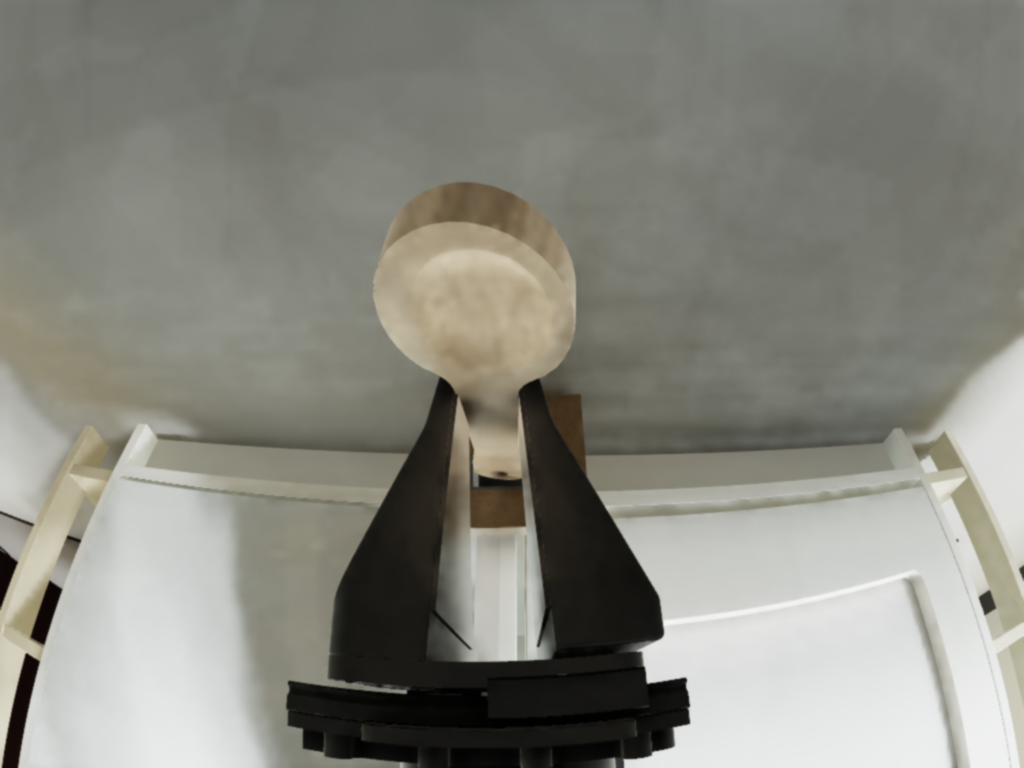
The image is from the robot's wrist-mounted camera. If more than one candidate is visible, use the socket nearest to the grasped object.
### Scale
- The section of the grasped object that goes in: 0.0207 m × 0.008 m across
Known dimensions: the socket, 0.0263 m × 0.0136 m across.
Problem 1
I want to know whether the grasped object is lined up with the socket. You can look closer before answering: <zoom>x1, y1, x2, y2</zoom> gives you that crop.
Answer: <zoom>440, 400, 550, 510</zoom>
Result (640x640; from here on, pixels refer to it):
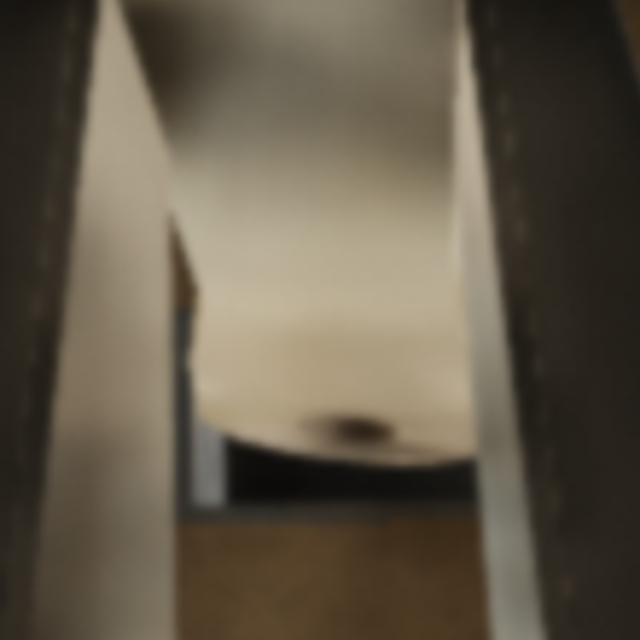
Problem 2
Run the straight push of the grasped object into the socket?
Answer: Not yet. Twist the grasped object 6° counterclockwise, as seen from its rear end. Then slide it straight in.
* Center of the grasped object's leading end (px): [359, 408]
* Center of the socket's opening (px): [369, 411]
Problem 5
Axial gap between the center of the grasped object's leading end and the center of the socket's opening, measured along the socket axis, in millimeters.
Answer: Hard to tell when looking along the axis: roughly 0 to 16 mm. A look from the side would settle it.
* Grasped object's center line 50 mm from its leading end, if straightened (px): [333, 203]
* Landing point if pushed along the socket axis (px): [361, 422]
